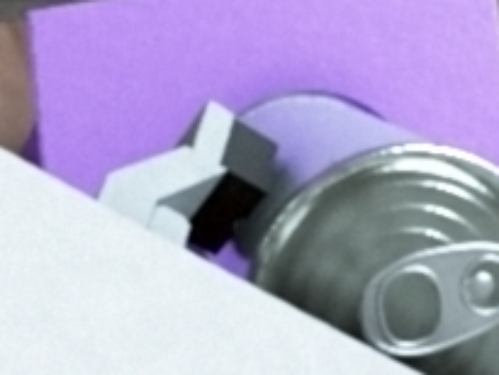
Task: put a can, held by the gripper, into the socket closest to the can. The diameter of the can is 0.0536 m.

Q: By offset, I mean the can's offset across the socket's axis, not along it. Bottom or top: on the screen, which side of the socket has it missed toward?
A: top
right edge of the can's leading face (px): (404,195)
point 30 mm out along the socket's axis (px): (311,201)
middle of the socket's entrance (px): (309,204)
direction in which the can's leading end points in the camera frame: [-0.26, -0.25, 0.93]
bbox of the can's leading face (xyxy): [190, 90, 403, 304]
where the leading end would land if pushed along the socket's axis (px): (299,200)
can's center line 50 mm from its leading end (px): (350,251)
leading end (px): (299,199)
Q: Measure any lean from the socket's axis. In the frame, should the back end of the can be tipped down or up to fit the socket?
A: up
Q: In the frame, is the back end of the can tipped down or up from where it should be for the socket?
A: down
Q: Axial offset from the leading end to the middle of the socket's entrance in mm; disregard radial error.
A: Hard to tell from nearly end-on: roughly 0 to 16 mm. A side view would settle it.
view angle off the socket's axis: 2°
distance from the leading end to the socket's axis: 2.6 mm
